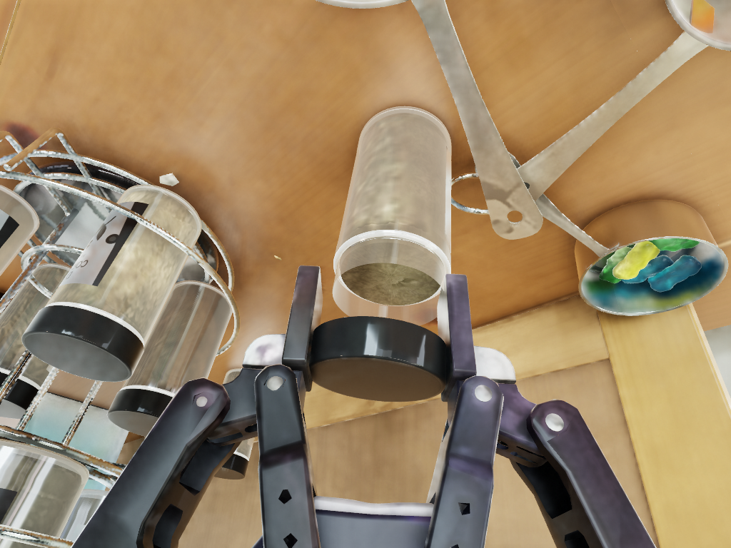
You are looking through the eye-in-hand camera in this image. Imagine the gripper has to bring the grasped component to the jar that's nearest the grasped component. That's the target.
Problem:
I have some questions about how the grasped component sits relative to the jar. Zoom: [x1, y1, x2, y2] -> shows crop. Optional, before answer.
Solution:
[290, 180, 530, 420]
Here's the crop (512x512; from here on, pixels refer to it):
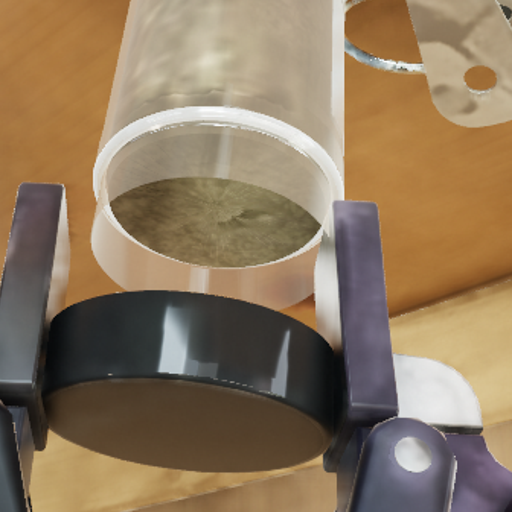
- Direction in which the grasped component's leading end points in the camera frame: [0.11, -0.85, 0.51]
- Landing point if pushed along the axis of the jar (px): (205, 212)
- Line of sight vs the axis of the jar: 52°
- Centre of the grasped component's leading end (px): (189, 352)
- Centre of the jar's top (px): (215, 206)
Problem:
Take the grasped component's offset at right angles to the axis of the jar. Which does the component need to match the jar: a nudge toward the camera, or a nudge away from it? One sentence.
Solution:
It needs a nudge toward the camera.
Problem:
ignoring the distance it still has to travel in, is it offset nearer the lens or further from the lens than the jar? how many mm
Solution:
further from the lens, 2.0 mm
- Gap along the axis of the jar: 27.5 mm
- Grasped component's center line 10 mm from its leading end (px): (183, 414)
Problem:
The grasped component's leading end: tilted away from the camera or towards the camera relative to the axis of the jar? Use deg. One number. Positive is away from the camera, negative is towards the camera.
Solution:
-7
